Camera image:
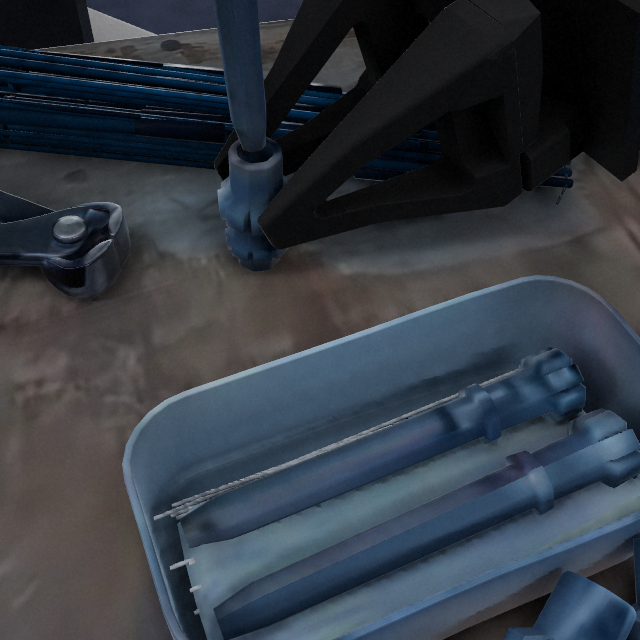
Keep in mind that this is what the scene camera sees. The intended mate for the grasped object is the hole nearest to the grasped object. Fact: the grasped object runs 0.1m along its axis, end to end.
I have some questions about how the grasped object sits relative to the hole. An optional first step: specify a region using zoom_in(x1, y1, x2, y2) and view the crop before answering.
zoom_in(180, 20, 380, 220)
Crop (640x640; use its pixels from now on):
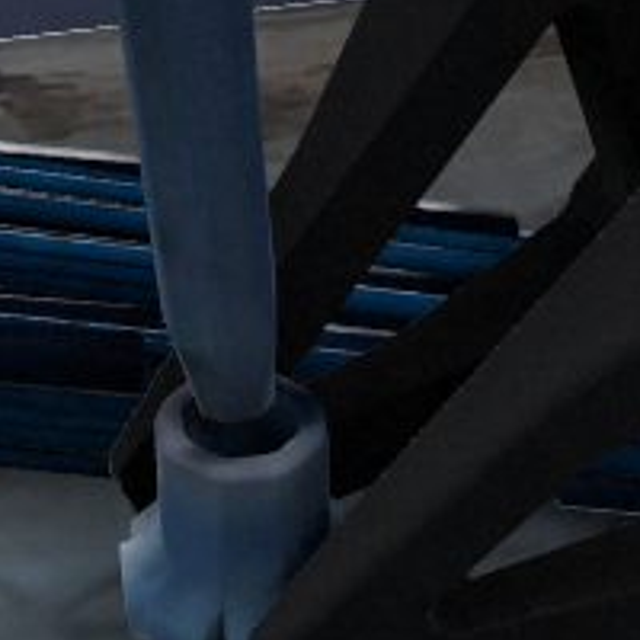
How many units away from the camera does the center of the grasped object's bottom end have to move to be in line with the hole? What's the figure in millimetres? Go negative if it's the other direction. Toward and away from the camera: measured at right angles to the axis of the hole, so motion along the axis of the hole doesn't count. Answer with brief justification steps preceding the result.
Leading end at (235, 398), hole at (241, 419)
Gap along the axis ≈ 2.2 mm
Pushed straight in, it lands at (236, 418)
Its miss has a component of 0.7 px farther from the camera
Scale that way ≈ 7.31 px/mm
Offset = 0.7 / 7.31 = 0.1 mm
So: -0.1
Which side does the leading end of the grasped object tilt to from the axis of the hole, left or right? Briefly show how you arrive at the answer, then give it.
Leading end at (235, 398)
30 mm back along its center line: (199, 79)
If it were straight, that would be at (226, 77)
The difference has a component of 27.1 px left
At about 13.21 px/mm, that's 27.1 / 13.21 = 2.1 mm
Its top leans asin(2.1 / 30) = 4° that way, so its leading end points right
So: Right
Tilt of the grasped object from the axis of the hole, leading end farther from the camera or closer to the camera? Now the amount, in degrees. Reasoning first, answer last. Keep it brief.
Leading end at (235, 398)
30 mm back along its center line: (199, 79)
If it were straight, that would be at (226, 77)
The difference has a component of 1.2 px closer to the camera
At about 7.14 px/mm, that's 1.2 / 7.14 = 0.2 mm
Its top leans asin(0.2 / 30) = 0° that way
So: 0°
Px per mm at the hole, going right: 11.6
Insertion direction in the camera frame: [-0.05, 0.63, 0.78]
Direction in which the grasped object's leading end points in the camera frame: [0.02, 0.62, 0.78]
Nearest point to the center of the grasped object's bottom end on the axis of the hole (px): (240, 398)
